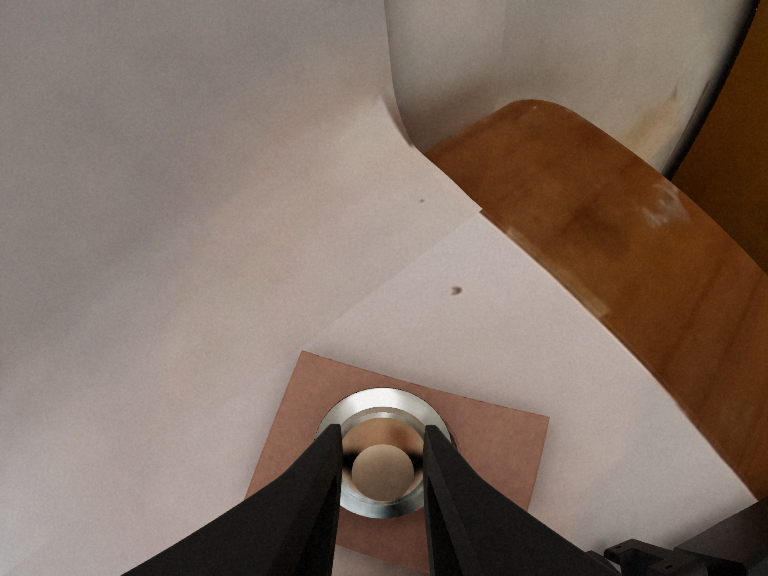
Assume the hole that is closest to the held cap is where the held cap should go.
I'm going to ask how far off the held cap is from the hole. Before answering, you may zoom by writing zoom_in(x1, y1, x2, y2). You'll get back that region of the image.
zoom_in(260, 290, 530, 560)
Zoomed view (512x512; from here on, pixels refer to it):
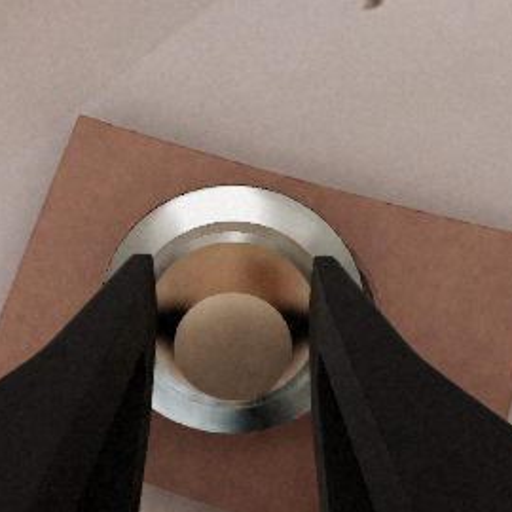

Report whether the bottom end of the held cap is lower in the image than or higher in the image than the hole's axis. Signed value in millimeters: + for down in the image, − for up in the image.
0.4

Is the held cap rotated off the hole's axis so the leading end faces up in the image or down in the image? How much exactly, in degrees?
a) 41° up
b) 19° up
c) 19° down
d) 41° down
b

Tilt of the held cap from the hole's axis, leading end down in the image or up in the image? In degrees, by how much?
Up, 19°

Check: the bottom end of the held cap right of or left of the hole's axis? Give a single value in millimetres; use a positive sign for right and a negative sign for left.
-6.3

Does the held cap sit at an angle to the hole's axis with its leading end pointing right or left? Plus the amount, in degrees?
Left, 6°

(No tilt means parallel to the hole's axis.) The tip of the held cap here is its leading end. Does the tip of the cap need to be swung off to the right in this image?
Yes.

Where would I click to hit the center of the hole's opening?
(277, 319)

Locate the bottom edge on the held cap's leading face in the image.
(232, 428)

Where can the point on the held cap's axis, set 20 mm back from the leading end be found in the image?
(232, 347)

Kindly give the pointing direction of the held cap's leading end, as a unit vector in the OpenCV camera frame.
[-0.01, 0.16, 0.99]

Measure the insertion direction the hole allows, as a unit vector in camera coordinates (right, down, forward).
[0.09, 0.47, 0.88]

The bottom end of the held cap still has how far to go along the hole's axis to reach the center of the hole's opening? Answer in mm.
Unclear when looking along the axis: about 34 to 52 mm. A look from the side would settle it.

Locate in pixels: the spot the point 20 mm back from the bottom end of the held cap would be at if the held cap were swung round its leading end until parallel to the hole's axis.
(218, 304)

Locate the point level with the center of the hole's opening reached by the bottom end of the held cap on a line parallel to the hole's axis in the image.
(249, 321)
